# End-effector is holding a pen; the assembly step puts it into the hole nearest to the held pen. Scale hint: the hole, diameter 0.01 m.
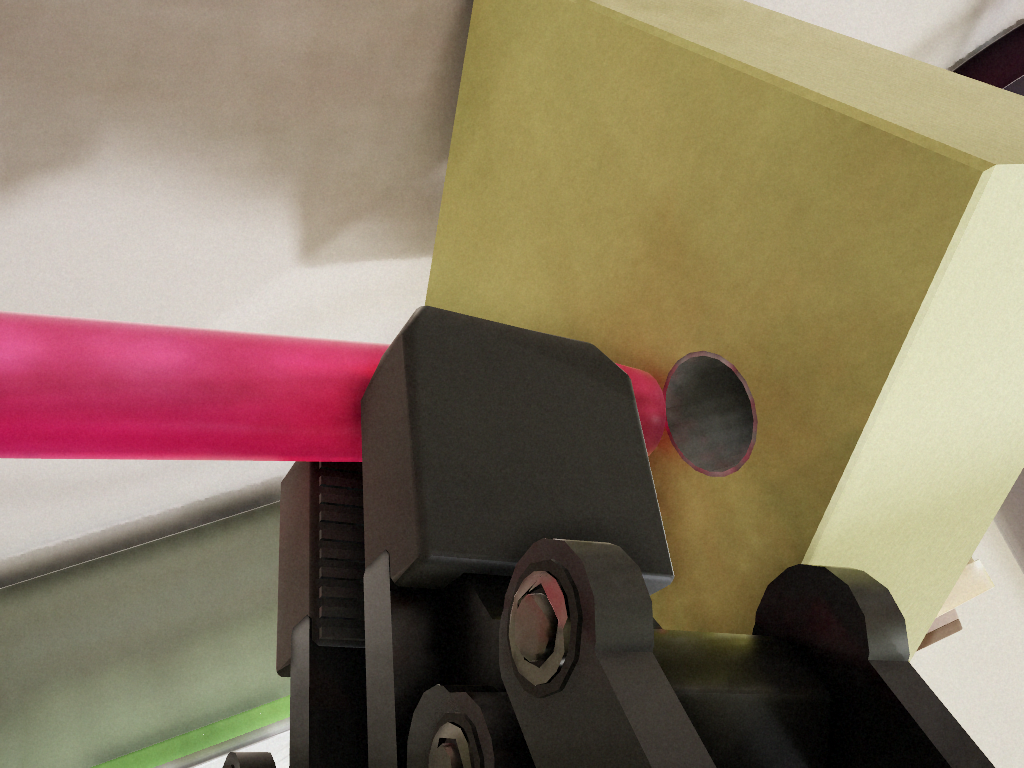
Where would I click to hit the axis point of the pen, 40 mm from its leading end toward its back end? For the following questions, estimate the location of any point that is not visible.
[190, 394]

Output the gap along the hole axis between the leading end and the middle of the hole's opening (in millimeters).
1.2 mm

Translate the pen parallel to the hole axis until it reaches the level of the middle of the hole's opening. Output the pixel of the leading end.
[655, 413]

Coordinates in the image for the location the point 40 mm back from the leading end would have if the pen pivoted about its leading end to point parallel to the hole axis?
[200, 517]

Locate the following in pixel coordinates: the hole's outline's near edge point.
[751, 404]

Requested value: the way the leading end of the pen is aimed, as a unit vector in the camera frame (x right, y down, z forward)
[0.84, 0.05, 0.54]

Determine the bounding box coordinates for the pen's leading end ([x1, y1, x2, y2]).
[616, 370, 677, 460]

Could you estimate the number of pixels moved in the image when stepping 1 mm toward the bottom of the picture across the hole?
11.8

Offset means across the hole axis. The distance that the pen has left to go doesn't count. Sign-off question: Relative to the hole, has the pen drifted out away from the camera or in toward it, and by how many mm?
Out away from the camera, 6.3 mm

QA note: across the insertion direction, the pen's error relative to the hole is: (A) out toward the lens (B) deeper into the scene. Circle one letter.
B

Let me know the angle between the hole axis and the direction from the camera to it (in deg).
45°

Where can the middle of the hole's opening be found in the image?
[707, 414]

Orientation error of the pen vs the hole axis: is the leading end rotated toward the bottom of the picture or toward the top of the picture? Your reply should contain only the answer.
down

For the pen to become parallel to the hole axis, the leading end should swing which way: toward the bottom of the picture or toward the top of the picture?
up

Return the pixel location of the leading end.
[645, 415]
